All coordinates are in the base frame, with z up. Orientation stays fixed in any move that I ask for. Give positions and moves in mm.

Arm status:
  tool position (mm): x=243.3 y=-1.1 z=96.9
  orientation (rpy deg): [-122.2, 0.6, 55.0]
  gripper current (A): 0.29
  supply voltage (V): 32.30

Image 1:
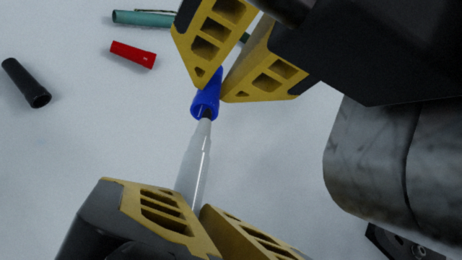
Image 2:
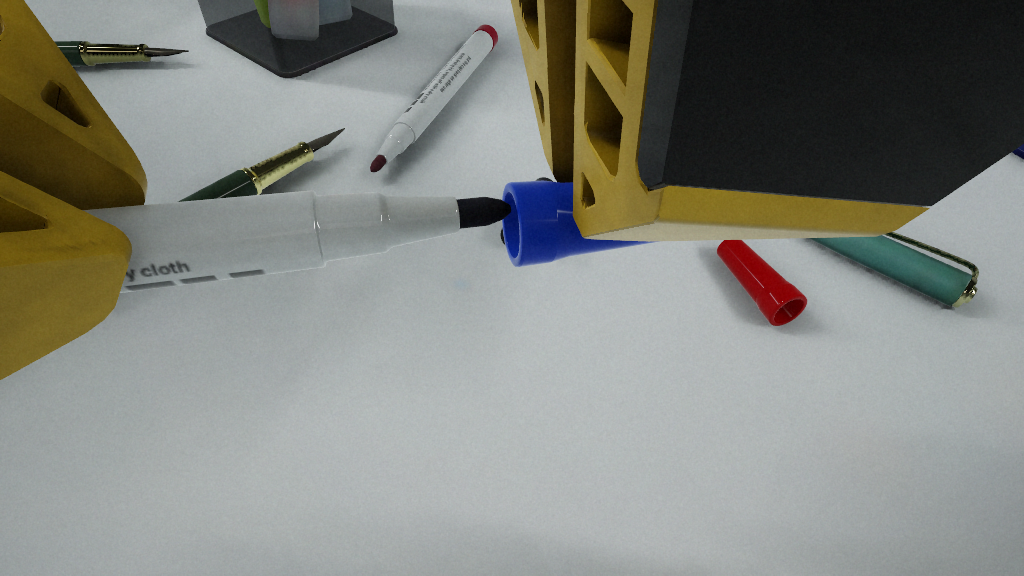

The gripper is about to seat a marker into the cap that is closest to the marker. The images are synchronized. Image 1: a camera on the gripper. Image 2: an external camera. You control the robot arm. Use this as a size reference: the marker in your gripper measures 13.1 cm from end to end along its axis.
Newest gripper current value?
0.29 A

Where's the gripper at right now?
x=243.3 y=-1.1 z=96.9
